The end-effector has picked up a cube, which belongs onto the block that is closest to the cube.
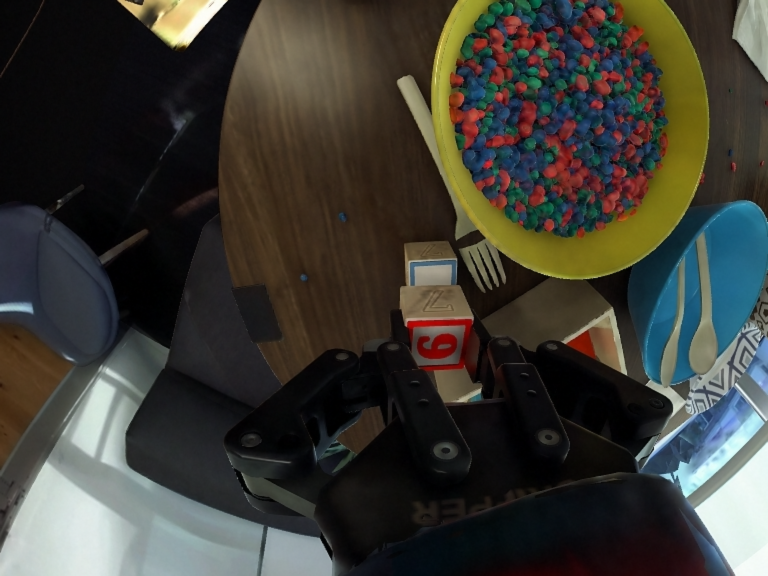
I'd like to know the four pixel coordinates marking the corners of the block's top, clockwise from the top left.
(409, 262), (457, 259), (455, 301), (410, 304)
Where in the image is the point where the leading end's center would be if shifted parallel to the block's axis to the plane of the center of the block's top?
(419, 279)
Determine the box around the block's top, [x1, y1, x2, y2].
[409, 259, 457, 304]
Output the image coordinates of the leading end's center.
(428, 310)
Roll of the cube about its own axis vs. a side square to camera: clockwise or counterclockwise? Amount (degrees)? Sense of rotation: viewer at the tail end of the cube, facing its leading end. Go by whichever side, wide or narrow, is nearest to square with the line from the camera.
16 deg clockwise
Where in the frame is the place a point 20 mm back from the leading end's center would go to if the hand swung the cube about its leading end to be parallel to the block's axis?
(434, 333)
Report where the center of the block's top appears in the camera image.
(433, 282)
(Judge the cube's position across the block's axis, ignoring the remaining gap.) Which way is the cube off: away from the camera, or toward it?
toward
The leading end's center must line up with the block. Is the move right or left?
right
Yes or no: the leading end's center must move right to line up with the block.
yes
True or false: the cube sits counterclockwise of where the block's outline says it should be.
False.
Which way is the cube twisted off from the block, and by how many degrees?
Clockwise, 3°
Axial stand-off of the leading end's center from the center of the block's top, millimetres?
34.6 mm
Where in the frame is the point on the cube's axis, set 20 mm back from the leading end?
(434, 333)
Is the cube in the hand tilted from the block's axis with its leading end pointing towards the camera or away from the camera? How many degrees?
0 deg
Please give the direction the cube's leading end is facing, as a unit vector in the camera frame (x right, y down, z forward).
[-0.03, -0.49, 0.87]
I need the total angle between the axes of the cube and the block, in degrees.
0
